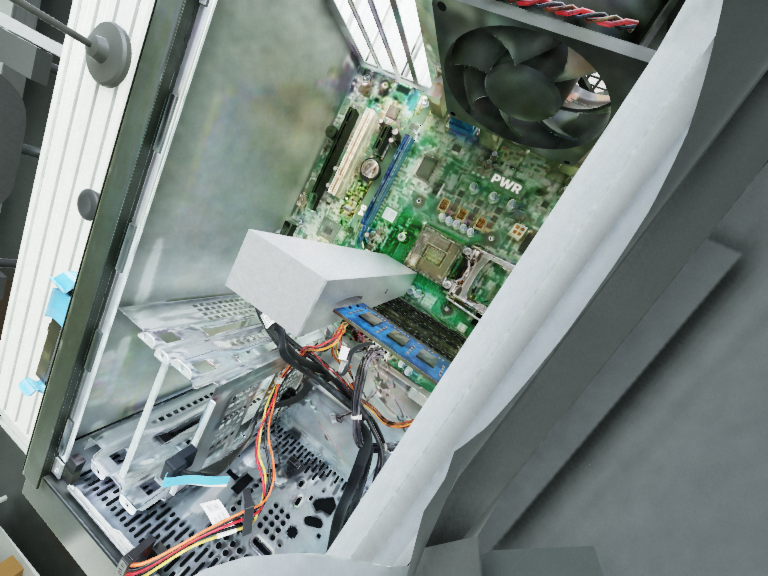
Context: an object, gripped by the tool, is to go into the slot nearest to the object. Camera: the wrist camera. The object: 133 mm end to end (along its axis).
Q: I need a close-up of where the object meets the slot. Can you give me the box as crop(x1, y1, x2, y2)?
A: crop(290, 260, 470, 440)
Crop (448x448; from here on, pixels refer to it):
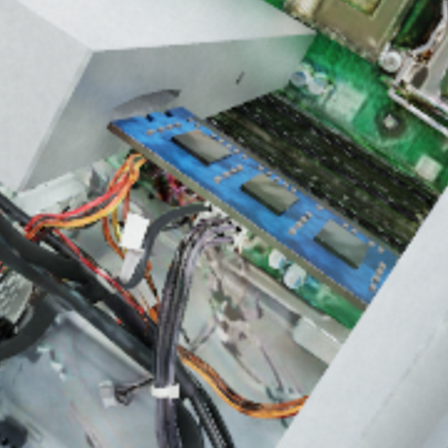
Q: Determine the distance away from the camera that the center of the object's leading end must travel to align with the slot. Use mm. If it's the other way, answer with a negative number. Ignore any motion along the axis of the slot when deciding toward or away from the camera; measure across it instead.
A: 0.1
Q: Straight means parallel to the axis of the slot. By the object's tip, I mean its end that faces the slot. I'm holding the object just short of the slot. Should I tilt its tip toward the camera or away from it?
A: Toward the camera.
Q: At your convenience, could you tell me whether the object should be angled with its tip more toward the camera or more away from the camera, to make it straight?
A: Toward
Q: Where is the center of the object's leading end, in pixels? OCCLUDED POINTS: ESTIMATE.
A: (148, 116)
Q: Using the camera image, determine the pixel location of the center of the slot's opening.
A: (148, 102)
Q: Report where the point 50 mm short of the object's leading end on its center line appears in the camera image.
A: (378, 275)
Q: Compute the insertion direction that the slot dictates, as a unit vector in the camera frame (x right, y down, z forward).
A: [-0.83, -0.52, 0.22]
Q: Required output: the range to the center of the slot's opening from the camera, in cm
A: 13.0 cm
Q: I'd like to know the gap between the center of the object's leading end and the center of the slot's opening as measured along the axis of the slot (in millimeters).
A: 1.5 mm
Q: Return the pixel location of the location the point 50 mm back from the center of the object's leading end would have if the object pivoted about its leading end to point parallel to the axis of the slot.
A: (380, 270)
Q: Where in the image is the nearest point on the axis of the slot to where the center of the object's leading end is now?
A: (154, 107)
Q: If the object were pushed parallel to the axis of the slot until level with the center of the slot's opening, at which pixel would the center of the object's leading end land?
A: (142, 112)
